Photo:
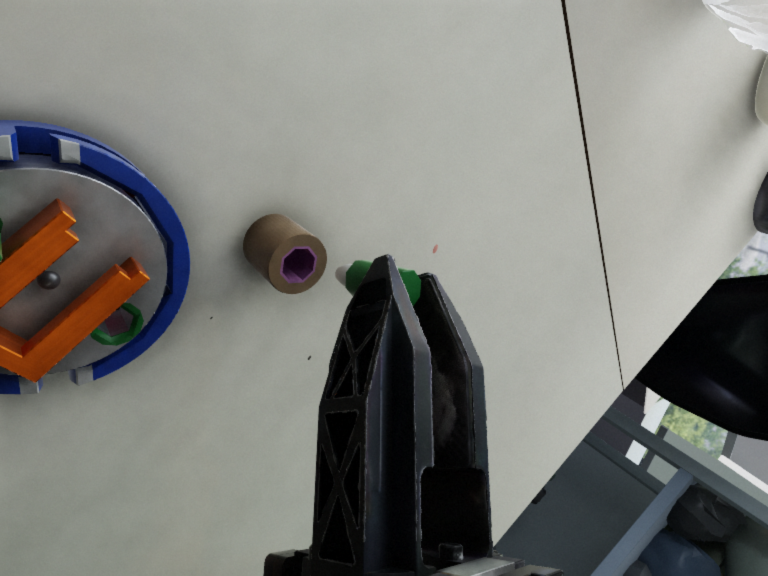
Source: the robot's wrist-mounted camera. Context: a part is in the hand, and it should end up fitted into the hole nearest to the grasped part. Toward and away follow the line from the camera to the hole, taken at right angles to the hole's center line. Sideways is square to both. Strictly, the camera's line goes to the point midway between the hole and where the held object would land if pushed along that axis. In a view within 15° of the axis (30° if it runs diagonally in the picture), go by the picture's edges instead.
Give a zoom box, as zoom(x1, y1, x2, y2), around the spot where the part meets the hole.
zoom(270, 190, 450, 370)
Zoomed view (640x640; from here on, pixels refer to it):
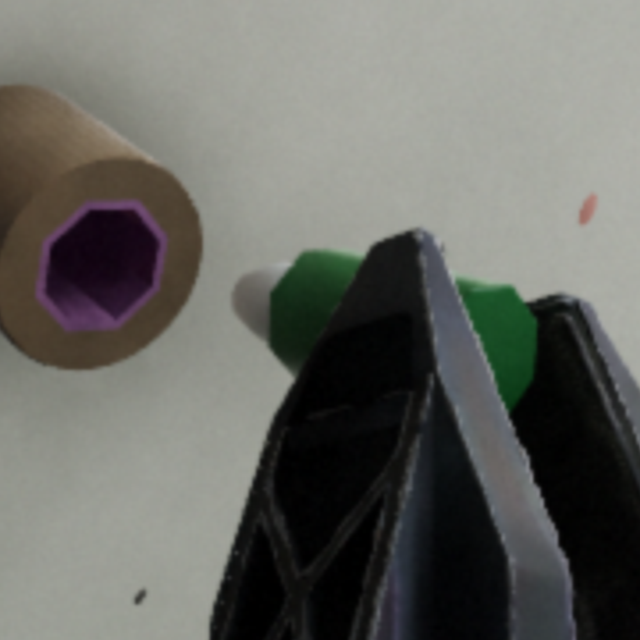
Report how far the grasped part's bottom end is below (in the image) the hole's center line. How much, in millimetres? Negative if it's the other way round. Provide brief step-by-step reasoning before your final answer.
Leading end at (251,296), hole at (102,266)
Gap along the axis ≈ 20.8 mm
Pushed straight in, it lands at (137,210)
Its miss has a component of 65.4 px toward the top of the picture
Scale that way ≈ 10.41 px/mm
Offset = 65.4 / 10.41 = 6.3 mm
Final answer: -6.3
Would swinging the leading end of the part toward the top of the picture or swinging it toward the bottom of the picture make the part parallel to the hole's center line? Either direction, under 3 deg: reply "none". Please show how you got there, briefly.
Leading end at (251,296)
20 mm back along its center line: (407,336)
If it were straight, that would be at (383,395)
The difference has a component of 61.3 px toward the top of the picture
At about 12.55 px/mm, that's 61.3 / 12.55 = 4.9 mm
Its tail end leans asin(4.9 / 20) = 14° that way, so its leading end points toward the bottom of the picture
Final answer: Up
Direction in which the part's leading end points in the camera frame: [-0.69, -0.18, 0.70]
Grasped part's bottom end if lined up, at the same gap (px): (212,357)
